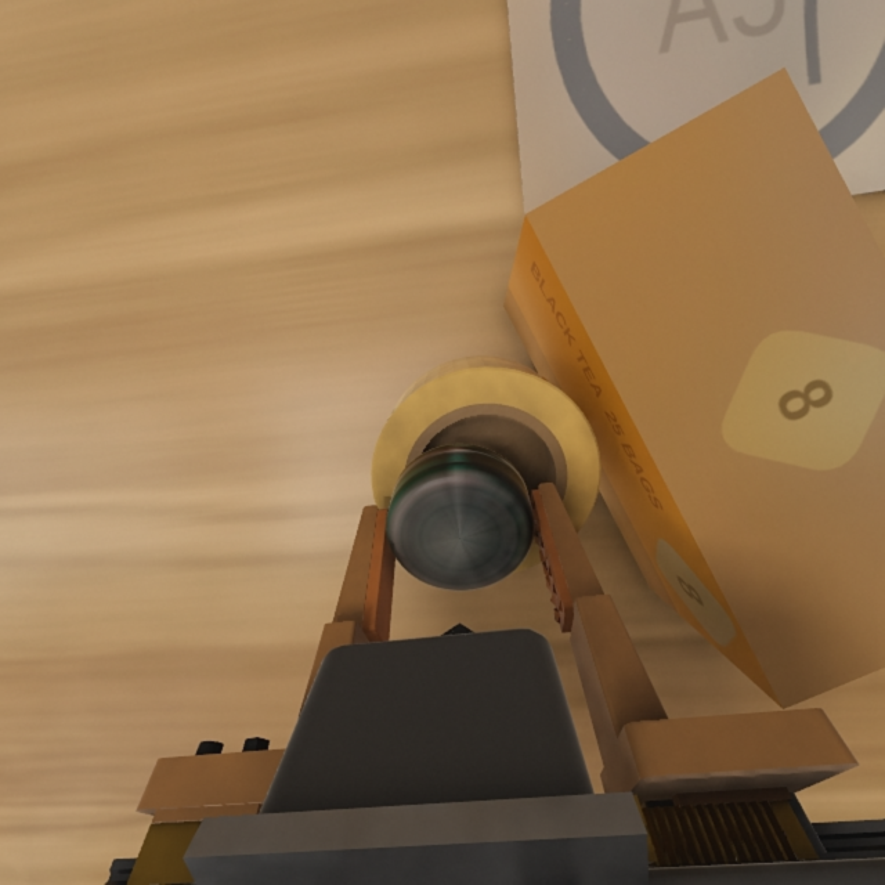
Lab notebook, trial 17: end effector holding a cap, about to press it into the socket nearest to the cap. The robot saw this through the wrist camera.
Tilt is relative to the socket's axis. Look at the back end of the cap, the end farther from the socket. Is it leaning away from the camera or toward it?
Away
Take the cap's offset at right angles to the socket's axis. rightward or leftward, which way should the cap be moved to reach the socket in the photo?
rightward
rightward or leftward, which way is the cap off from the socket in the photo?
leftward
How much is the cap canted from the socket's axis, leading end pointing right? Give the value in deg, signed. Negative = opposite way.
1
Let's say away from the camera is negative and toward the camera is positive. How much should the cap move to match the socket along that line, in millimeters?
+4 mm
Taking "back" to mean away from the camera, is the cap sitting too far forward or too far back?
too far back
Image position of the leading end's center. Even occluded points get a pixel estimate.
(459, 504)
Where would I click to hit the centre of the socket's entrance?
(485, 482)
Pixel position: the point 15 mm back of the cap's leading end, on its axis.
(460, 535)
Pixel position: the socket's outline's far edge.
(492, 542)
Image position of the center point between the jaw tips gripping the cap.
(459, 512)
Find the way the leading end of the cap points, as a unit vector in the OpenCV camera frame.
[0.02, -0.40, 0.92]
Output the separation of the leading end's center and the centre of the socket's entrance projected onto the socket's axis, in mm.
5 mm
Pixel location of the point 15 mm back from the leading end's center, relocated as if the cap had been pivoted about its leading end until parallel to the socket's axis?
(461, 531)
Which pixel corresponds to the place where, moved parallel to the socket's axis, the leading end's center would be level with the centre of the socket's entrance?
(459, 497)
